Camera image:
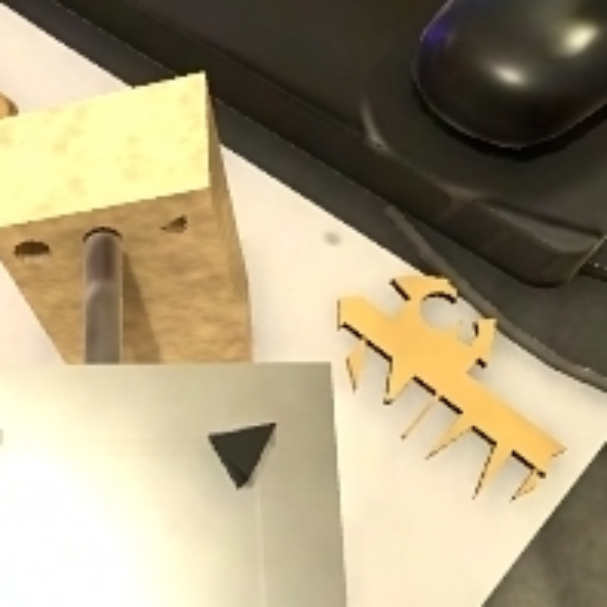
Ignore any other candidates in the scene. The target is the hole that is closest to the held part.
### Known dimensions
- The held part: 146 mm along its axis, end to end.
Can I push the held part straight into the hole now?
No. Swing the held part's back end 7° away from the viewer, pivoting on its leading end. Move the held part 0.0019 m away from the viewer. Then slide it straight in.

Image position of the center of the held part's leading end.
(102, 244)

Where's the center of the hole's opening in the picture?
(103, 239)

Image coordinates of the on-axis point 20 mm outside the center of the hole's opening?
(102, 315)

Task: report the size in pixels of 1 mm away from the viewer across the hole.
2.7

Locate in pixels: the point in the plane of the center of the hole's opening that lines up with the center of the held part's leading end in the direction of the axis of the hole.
(102, 234)
